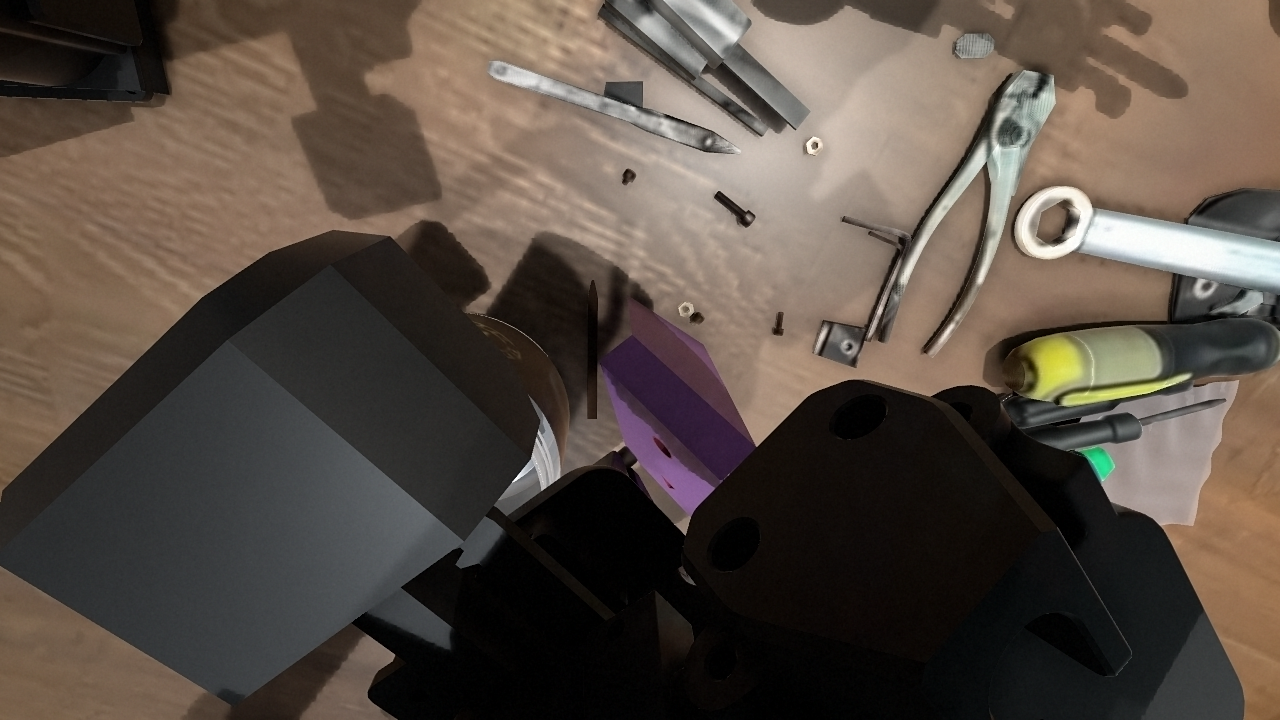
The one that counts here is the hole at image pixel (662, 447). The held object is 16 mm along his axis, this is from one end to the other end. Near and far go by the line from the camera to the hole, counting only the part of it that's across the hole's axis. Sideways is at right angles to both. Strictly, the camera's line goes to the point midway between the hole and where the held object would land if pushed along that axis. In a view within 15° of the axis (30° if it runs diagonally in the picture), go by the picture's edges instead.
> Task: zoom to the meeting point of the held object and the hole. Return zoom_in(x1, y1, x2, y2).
zoom_in(590, 350, 700, 460)
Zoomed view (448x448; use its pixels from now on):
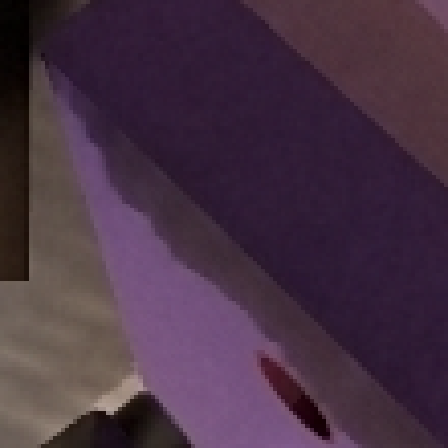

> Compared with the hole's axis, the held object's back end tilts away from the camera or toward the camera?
Away

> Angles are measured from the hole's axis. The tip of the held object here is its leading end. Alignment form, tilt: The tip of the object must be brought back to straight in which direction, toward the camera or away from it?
The tip must be brought back 12° away from the camera.

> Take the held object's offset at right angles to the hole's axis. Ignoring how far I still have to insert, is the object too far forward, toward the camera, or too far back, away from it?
It's too far forward.

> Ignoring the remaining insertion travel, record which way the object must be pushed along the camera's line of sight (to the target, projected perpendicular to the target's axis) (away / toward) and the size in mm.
Away, 15.7 mm
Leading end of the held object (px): (171, 418)
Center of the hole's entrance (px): (295, 398)
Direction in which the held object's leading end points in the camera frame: [0.77, -0.64, 0.07]
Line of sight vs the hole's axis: 78 degrees
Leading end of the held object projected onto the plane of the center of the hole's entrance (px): (284, 322)
